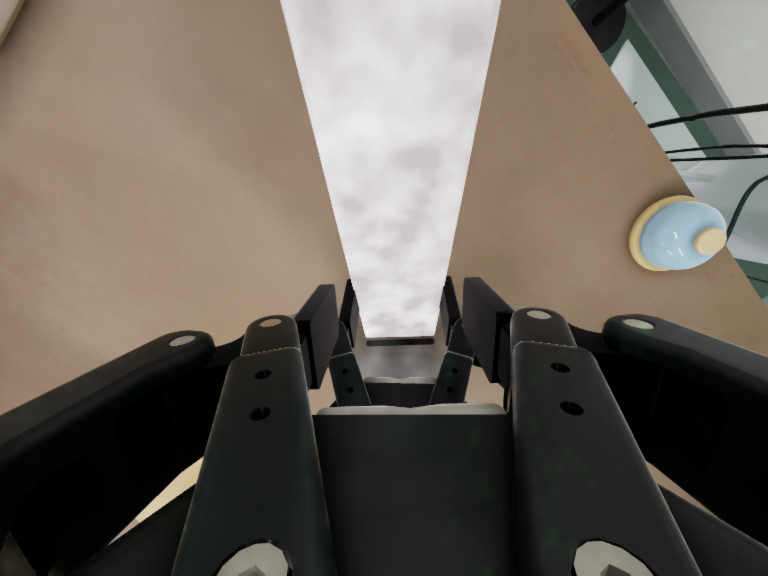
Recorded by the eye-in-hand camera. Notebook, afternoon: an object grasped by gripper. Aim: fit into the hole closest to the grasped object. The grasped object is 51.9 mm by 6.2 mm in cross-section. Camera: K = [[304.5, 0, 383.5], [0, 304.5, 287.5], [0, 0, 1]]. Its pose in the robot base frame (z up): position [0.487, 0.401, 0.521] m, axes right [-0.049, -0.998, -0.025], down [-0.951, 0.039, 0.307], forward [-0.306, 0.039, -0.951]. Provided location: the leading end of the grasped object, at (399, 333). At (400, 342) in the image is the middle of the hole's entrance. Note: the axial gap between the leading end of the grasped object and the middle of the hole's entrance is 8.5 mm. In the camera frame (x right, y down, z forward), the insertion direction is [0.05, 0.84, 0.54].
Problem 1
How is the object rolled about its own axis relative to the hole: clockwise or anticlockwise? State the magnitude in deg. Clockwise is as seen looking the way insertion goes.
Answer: 0°

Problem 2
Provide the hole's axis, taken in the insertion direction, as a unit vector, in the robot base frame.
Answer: [-0.97, 0.00, -0.26]

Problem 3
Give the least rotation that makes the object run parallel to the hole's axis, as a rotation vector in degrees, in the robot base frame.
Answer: [0, 24, 0]

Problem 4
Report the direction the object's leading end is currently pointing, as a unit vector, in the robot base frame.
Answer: [-0.78, 0.00, -0.63]

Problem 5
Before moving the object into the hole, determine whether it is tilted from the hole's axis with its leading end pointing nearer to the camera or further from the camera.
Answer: further

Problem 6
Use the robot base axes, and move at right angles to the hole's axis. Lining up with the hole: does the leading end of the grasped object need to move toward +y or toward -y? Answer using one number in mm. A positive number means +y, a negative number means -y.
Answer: 0

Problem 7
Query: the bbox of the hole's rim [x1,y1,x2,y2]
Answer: [365, 338, 435, 346]

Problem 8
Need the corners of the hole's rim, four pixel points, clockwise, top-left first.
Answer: (366, 340), (434, 338), (435, 344), (365, 346)

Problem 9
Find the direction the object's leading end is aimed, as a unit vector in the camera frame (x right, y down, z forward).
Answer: [0.05, 0.55, 0.83]

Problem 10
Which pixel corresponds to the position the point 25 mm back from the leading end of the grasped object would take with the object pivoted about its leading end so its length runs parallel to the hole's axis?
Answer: (398, 306)

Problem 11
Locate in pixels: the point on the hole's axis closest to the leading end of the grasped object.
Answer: (400, 333)

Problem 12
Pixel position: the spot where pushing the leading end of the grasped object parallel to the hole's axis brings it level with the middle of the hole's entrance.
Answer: (400, 342)
